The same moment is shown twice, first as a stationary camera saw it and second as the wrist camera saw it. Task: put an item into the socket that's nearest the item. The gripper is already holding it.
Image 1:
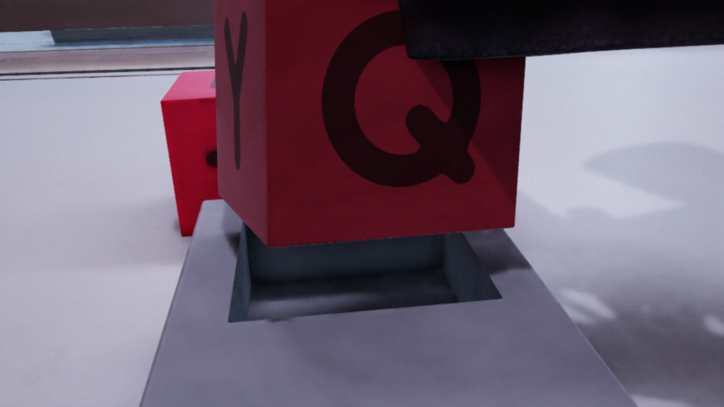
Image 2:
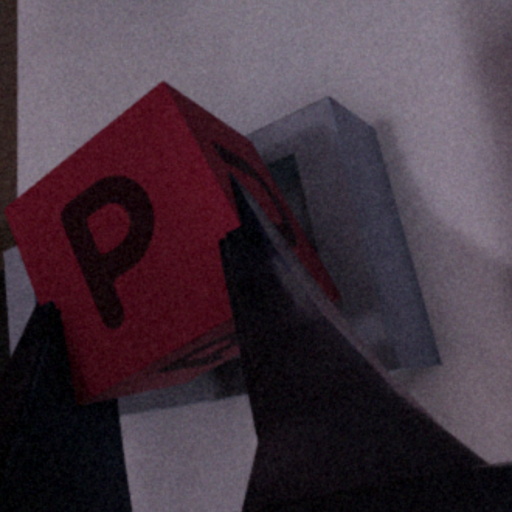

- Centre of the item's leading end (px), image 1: (352, 210)
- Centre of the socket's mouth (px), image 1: (354, 250)
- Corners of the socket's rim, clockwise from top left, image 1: (243, 214), (442, 200), (503, 298), (227, 322)
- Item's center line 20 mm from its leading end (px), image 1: (354, 116)
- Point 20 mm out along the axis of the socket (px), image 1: (350, 164)
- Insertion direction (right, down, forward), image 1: [0.04, 0.93, 0.37]
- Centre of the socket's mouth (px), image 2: (235, 266)
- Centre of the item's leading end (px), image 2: (218, 262)
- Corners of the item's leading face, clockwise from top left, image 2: (118, 233), (251, 140), (343, 298), (186, 383)
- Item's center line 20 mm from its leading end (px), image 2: (185, 256)
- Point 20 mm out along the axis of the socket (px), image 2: (193, 258)
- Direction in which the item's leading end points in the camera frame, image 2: [0.51, 0.12, 0.85]
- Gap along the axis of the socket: 0.0093 m
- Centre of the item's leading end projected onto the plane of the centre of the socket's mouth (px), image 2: (237, 265)
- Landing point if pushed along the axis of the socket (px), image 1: (354, 249)
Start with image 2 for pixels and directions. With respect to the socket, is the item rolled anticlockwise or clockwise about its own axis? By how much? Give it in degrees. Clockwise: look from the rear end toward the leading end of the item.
15° anticlockwise
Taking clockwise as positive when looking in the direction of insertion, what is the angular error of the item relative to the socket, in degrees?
-15°
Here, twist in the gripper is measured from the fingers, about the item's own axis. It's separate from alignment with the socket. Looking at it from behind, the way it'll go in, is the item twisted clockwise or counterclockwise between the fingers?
counterclockwise
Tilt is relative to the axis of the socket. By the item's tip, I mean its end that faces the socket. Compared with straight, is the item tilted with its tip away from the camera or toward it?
It's tilted with its tip away from the camera.
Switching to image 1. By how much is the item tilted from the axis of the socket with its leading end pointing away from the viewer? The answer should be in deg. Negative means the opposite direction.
-10
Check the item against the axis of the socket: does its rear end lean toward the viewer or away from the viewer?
Away
